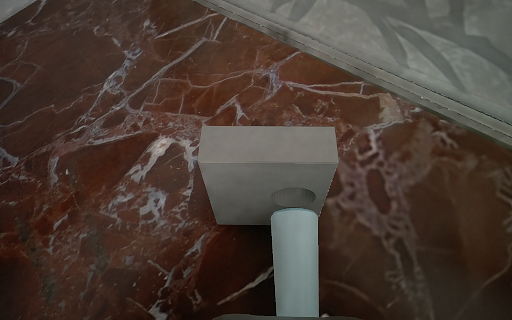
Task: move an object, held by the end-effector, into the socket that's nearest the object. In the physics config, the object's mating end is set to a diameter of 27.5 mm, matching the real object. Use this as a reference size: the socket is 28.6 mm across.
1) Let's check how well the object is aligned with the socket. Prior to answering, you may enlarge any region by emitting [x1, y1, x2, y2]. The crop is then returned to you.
[190, 140, 370, 320]
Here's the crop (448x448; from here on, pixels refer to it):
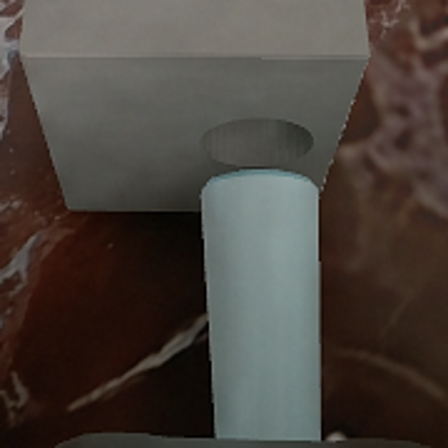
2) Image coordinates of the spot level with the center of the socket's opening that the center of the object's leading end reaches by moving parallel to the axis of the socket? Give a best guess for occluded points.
(257, 133)
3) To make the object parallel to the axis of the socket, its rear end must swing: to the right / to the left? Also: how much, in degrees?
0°
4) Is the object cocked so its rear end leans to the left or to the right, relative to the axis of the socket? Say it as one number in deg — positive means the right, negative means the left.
0
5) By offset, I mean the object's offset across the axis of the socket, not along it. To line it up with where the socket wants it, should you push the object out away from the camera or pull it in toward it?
Push out
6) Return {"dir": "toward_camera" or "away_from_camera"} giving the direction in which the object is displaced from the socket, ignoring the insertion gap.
{"dir": "toward_camera"}
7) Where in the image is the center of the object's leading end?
(258, 180)
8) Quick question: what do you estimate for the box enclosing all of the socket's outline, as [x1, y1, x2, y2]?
[200, 118, 313, 166]
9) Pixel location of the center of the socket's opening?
(256, 143)
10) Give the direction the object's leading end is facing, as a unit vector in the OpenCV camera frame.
[0.01, -0.90, 0.44]
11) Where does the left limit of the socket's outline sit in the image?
(199, 145)
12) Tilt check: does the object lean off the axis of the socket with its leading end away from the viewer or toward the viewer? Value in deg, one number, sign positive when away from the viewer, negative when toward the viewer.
-6
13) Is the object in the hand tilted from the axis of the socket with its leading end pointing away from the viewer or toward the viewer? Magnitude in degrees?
toward, 6°
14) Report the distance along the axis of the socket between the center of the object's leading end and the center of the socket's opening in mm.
12.6 mm
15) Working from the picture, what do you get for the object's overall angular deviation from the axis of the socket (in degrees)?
6°
